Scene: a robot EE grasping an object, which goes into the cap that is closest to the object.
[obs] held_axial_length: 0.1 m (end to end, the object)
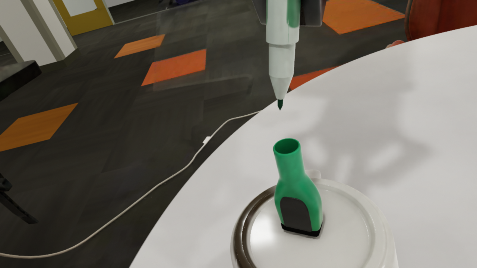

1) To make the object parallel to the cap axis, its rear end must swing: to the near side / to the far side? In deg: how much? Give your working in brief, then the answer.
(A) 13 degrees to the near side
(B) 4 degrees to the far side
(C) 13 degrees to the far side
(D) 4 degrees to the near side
If it were straight, the object would be seen about 59° from end-on
It's seen about 63° from end-on
Its rear end leans 63 - 59 = 4° to the far side, so its bottom points to the near side
=> D
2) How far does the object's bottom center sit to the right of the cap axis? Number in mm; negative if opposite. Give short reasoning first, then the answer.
Bottom at (280, 110), cap at (286, 146)
Gap along the axis ≈ 16.0 mm
Pushed straight in, it lands at (286, 145)
Its miss has a component of 0.6 px right
Scale that way ≈ 2.59 px/mm
Offset = 0.6 / 2.59 = 0.2 mm
=> 0.2
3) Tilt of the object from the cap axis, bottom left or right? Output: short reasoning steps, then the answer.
Bottom at (280, 110)
30 mm back along its center line: (282, 24)
If it were straight, that would be at (263, 28)
The difference has a component of 19.8 px right
At about 3.28 px/mm, that's 19.8 / 3.28 = 6.0 mm
Its rear end leans asin(6.0 / 30) = 12° that way, so its bottom points left
=> Left
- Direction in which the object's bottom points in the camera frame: [0.04, 0.86, 0.51]
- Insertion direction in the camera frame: [0.24, 0.80, 0.54]
